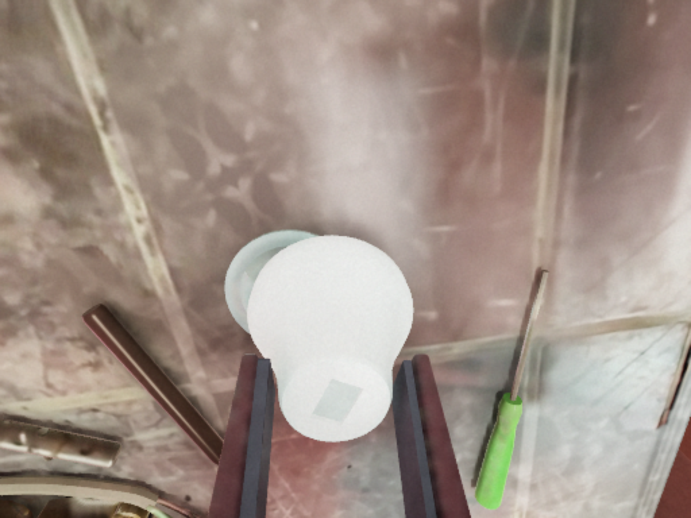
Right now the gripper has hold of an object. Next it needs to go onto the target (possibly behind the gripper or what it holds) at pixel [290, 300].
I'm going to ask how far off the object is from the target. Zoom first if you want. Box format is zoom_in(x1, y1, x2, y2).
zoom_in(160, 120, 440, 400)
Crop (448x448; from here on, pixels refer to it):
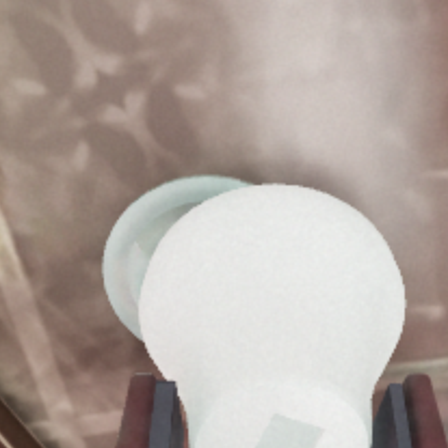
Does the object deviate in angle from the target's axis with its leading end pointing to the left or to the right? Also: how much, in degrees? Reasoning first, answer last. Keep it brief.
Leading end at [272, 298]
30 mm back along its center line: [278, 383]
If it were straight, that would be at [276, 380]
The difference has a component of 1.5 px to the right
At about 5.36 px/mm, that's 1.5 / 5.36 = 0.3 mm
Its tail end leans asin(0.3 / 30) = 1° that way, so its leading end points to the left
=> Left, 1 degree
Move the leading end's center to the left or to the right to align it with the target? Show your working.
Leading end at [272, 298], target at [209, 287]
Gap along the axis ≈ 2.6 mm
Pushed straight on, it lands at [272, 292]
Its miss has a component of 63.8 px to the right
Scale that way ≈ 4.31 px/mm
Offset = 63.8 / 4.31 = 14.8 mm
=> Left
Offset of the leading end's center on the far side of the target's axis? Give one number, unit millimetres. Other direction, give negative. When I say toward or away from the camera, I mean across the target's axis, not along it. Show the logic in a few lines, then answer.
Leading end at [272, 298], target at [209, 287]
Gap along the axis ≈ 2.6 mm
Pushed straight on, it lands at [272, 292]
Its miss has a component of 2.4 px further from the camera
Scale that way ≈ 3.73 px/mm
Offset = 2.4 / 3.73 = 0.6 mm
=> 0.6
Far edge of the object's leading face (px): [265, 396]
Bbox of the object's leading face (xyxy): [145, 181, 395, 396]
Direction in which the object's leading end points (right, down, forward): [-0.07, -0.42, 0.91]
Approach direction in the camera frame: [-0.06, -0.40, 0.92]
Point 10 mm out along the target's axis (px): [205, 310]
